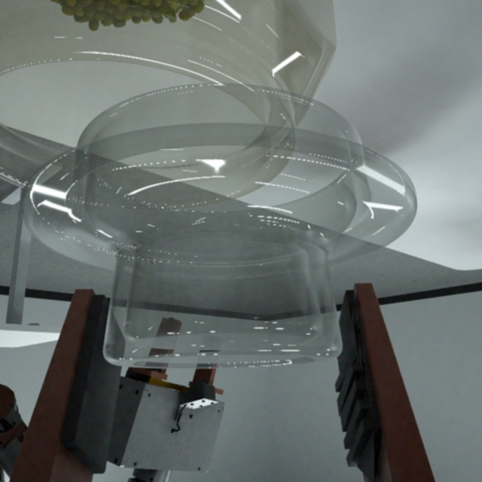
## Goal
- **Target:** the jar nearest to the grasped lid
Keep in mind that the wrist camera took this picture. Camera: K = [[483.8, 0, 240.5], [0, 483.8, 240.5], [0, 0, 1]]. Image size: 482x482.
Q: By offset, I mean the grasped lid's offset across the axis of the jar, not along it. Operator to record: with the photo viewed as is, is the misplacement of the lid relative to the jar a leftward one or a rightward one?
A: Rightward

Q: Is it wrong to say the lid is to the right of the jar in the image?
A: No

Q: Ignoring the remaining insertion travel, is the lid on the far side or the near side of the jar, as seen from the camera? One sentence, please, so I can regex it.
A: It is on the near side.

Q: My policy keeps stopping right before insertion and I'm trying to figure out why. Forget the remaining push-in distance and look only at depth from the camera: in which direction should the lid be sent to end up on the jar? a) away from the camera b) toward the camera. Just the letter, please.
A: a

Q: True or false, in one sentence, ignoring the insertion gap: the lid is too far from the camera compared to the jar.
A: False, it is not too far from the camera.
